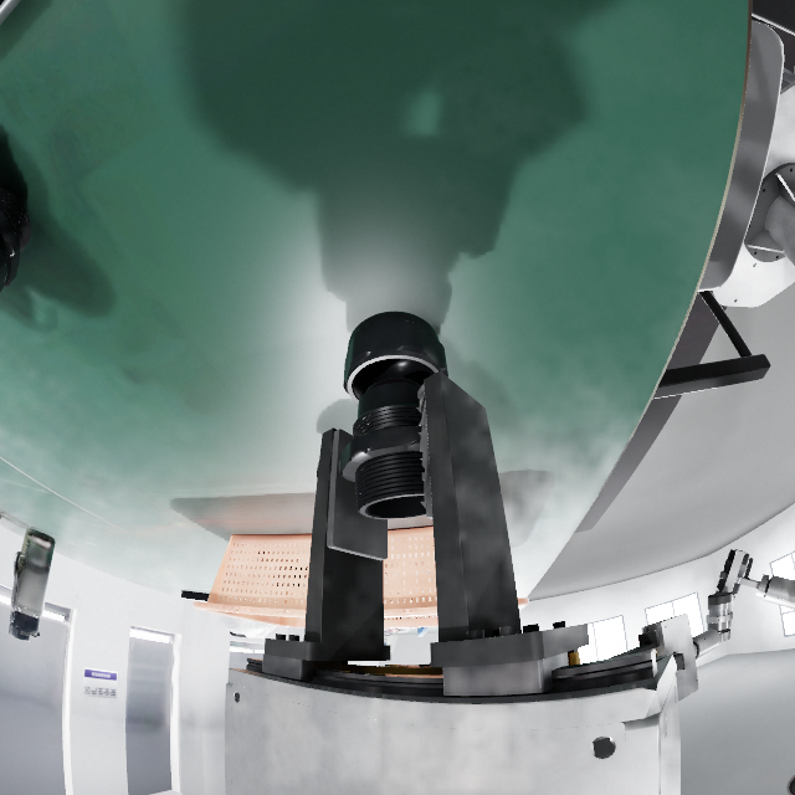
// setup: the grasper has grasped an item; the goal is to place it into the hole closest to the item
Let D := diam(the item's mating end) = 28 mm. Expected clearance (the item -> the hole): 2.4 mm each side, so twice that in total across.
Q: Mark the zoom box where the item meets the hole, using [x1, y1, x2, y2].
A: [290, 310, 500, 520]
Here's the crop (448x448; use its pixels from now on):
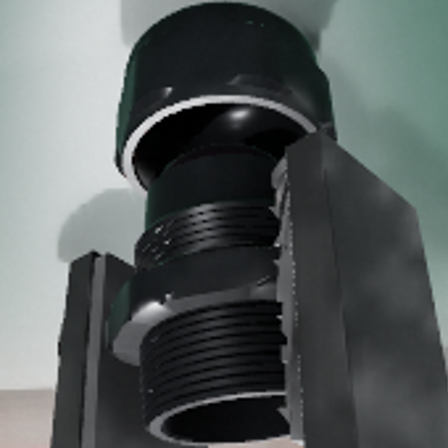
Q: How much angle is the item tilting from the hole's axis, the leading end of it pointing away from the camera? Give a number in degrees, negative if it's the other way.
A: -5
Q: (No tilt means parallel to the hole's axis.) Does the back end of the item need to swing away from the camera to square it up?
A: No
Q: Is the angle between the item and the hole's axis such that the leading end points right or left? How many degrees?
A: 4° left
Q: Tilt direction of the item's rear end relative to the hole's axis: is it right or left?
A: Right
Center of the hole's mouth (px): (225, 163)
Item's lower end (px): (220, 174)
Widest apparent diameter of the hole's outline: 181 px
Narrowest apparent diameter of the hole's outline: 110 px
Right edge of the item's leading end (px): (282, 168)
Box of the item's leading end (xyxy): [158, 138, 281, 205]
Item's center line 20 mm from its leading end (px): (231, 275)
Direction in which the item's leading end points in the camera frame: [-0.10, -0.85, 0.51]
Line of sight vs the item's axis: 58°
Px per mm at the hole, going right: 5.5
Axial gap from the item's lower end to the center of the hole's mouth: 2.5 mm
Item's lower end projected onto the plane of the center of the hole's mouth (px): (220, 163)
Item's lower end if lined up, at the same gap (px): (225, 174)
